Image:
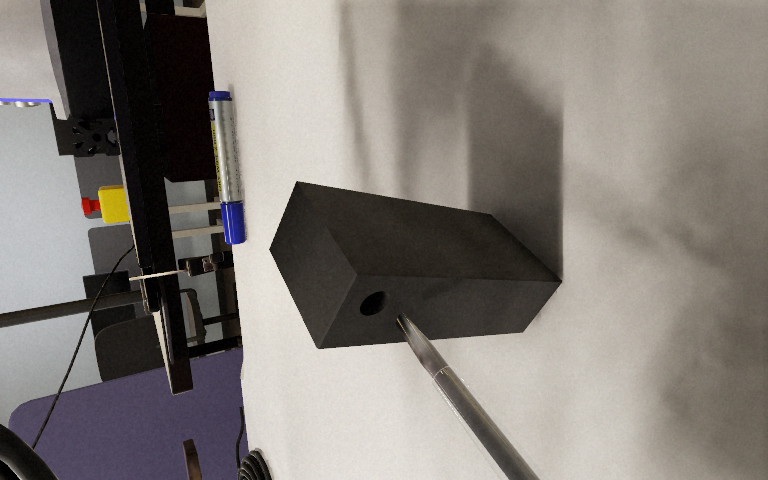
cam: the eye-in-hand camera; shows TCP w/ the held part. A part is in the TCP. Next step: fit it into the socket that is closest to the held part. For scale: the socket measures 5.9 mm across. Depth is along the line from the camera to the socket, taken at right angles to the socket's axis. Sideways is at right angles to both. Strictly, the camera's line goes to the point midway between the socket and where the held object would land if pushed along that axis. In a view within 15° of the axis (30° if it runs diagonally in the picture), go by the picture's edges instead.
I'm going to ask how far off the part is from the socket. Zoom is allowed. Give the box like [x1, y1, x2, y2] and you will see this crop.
[300, 220, 530, 450]
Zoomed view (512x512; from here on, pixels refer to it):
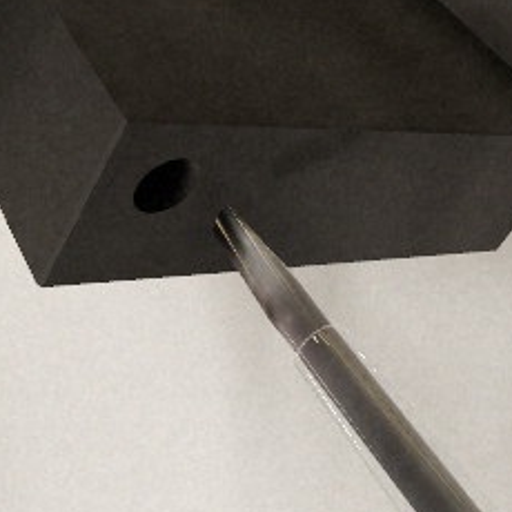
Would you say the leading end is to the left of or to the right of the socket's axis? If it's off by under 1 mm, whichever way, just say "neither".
Right
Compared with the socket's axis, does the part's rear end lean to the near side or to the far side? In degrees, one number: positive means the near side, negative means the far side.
0.4
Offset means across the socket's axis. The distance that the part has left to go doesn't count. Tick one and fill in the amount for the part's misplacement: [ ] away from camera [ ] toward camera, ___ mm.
Away from camera, 4.7 mm
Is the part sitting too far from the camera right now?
Yes
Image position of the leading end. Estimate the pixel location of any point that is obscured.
(220,217)
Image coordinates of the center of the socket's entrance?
(166,186)
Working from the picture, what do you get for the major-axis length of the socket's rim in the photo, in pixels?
74 px
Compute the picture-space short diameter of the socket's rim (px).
42 px
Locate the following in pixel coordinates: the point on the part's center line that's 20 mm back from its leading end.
(370,411)
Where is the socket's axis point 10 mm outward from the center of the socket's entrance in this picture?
(227,280)
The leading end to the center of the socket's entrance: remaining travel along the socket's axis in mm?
2.3 mm
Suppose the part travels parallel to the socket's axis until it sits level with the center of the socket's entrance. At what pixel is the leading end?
(207,198)
